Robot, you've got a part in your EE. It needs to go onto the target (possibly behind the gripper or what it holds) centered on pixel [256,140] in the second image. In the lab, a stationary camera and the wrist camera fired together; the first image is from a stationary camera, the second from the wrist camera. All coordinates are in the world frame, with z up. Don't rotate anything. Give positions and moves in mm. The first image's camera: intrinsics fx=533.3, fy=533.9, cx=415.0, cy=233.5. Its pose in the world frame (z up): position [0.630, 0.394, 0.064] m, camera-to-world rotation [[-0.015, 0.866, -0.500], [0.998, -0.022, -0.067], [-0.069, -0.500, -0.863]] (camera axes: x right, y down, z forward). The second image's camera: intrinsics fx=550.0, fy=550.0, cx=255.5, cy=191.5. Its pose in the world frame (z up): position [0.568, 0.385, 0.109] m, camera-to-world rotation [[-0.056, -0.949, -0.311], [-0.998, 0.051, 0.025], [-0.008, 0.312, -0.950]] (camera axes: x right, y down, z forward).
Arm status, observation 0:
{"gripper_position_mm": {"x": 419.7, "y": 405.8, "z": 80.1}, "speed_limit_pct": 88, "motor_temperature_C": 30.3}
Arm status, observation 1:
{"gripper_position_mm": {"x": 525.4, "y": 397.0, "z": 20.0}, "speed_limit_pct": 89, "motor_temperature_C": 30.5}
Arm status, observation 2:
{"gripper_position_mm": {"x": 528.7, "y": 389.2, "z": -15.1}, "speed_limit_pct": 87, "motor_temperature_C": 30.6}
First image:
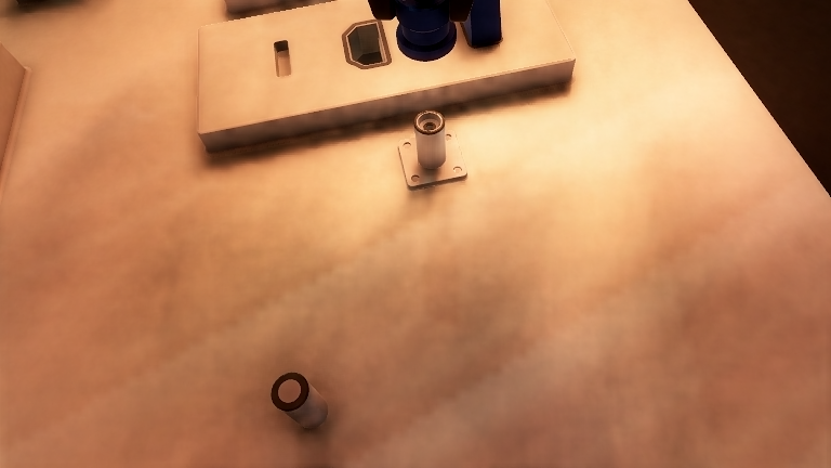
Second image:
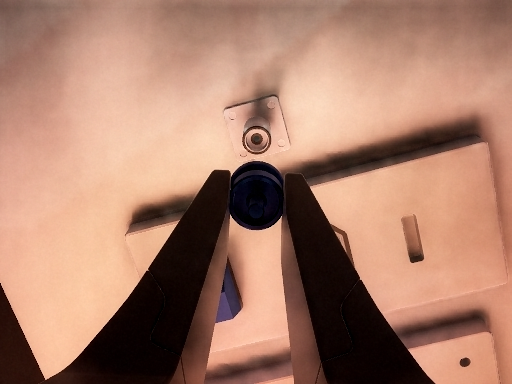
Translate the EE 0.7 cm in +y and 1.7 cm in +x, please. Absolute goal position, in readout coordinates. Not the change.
{"x": 545.7, "y": 396.2, "z": -15.1}
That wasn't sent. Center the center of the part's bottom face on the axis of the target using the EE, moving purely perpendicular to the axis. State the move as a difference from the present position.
{"x": 7.8, "y": -0.3, "z": 0.0}
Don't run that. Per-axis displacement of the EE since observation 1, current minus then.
{"x": 3.3, "y": -7.8, "z": -35.1}
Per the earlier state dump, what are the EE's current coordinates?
{"x": 528.7, "y": 389.2, "z": -15.1}
